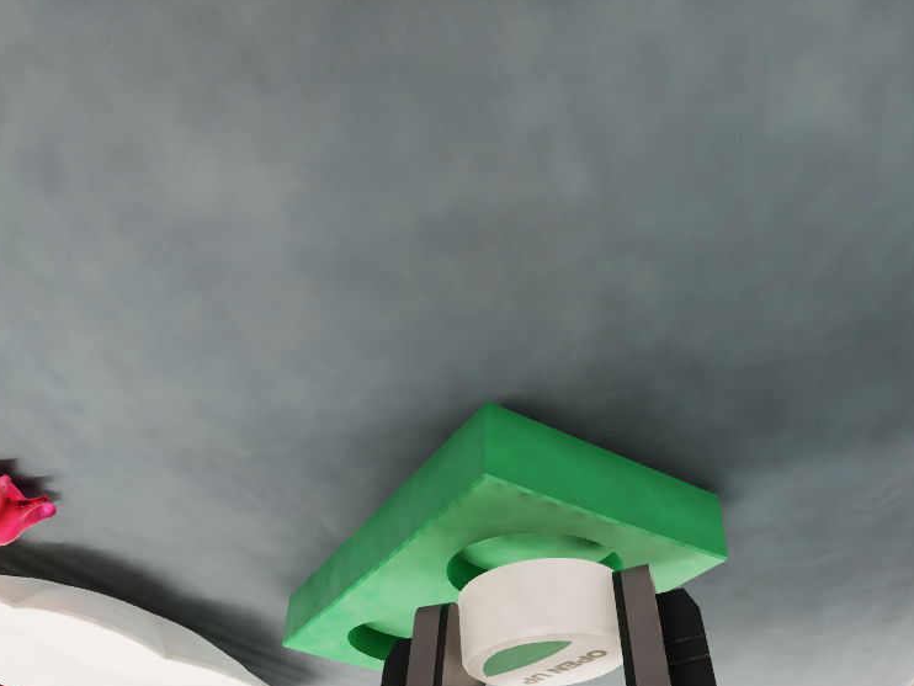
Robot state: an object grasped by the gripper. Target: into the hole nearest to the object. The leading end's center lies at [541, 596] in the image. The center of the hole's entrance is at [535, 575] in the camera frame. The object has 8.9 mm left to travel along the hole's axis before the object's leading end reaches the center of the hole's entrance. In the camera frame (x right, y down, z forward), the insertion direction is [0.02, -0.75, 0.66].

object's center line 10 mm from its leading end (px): [546, 644]
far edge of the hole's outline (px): [535, 609]
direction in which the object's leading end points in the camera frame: [-0.06, -0.73, 0.68]
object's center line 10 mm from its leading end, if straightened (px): [541, 644]
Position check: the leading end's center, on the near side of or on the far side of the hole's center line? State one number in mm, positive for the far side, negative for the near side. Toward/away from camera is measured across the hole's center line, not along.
-9
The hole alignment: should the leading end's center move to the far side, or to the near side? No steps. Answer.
far side
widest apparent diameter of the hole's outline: 177 px
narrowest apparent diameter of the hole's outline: 76 px
